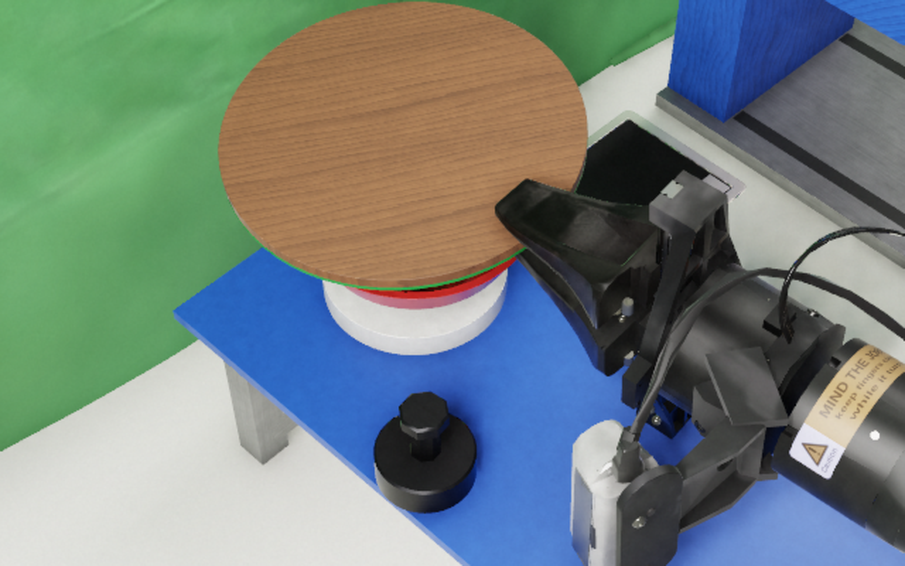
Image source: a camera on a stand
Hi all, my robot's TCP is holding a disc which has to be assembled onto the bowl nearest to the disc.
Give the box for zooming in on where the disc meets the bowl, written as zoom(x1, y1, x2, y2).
zoom(60, 0, 610, 550)
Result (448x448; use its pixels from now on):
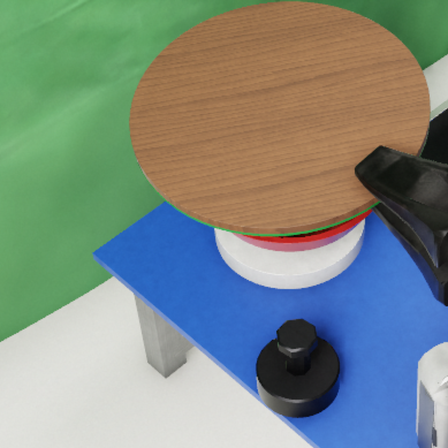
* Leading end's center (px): (280, 115)
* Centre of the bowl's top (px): (290, 166)
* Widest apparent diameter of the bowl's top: 199 px
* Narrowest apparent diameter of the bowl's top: 144 px
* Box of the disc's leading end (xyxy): [132, 10, 430, 236]
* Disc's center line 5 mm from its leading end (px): (279, 108)
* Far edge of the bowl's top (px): (287, 97)
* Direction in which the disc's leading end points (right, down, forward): [0.06, 0.59, 0.81]
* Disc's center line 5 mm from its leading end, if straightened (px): (280, 108)
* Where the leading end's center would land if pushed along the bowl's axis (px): (281, 147)

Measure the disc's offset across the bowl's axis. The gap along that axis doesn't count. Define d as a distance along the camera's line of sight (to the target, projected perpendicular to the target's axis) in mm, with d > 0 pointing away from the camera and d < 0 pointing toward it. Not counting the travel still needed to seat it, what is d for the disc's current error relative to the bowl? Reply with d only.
14.4

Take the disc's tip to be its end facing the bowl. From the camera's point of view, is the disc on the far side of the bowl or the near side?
The far side

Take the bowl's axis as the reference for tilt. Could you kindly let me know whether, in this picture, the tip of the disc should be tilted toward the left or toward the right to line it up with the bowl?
The tip should be tilted toward the left.

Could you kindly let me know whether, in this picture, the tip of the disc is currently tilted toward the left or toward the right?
The tip is tilted toward the right.
